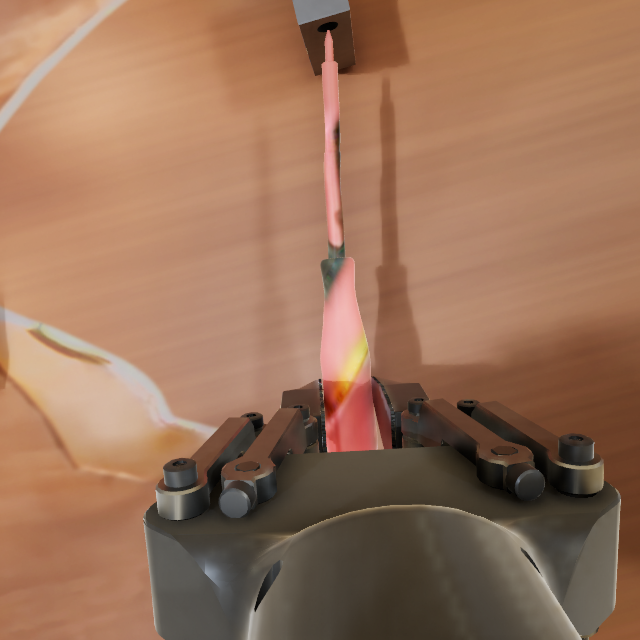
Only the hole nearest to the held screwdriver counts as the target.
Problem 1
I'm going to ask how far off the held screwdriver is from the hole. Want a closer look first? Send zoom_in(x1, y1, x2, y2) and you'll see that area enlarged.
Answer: zoom_in(280, 0, 380, 100)
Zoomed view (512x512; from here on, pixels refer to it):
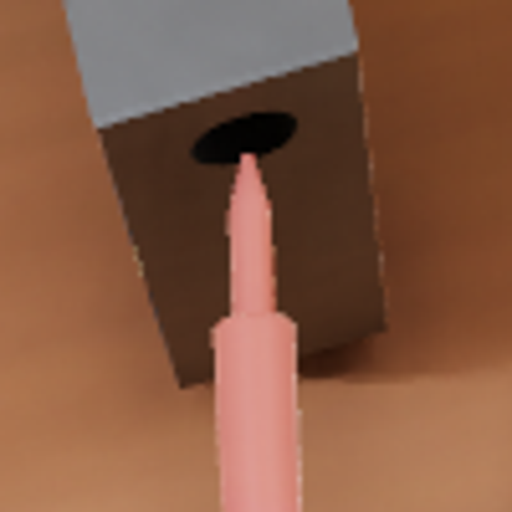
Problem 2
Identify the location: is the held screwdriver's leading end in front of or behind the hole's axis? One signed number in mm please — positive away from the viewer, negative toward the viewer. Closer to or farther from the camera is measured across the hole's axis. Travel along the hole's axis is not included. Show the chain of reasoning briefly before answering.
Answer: Leading end at [247, 155], hole at [244, 139]
Gap along the axis ≈ 2.6 mm
Pushed straight in, it lands at [238, 119]
Its miss has a component of 20.6 px toward the viewer
Scale that way ≈ 5.85 px/mm
Offset = 20.6 / 5.85 = 3.5 mm
So: -3.5
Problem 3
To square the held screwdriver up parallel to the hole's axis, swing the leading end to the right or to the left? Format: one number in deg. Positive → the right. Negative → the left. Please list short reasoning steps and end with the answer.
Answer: Leading end at [247, 155]
10 mm back along its center line: [255, 299]
If it were straight, that would be at [280, 294]
The difference has a component of 24.7 px to the left
At about 14.18 px/mm, that's 24.7 / 14.18 = 1.7 mm
Its rear end leans asin(1.7 / 10) = 10° that way, so its leading end points to the right
So: -10
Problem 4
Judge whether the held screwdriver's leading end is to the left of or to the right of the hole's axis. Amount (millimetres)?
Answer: left, 0.1 mm
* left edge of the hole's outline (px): [190, 155]
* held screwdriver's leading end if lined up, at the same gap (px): [252, 174]
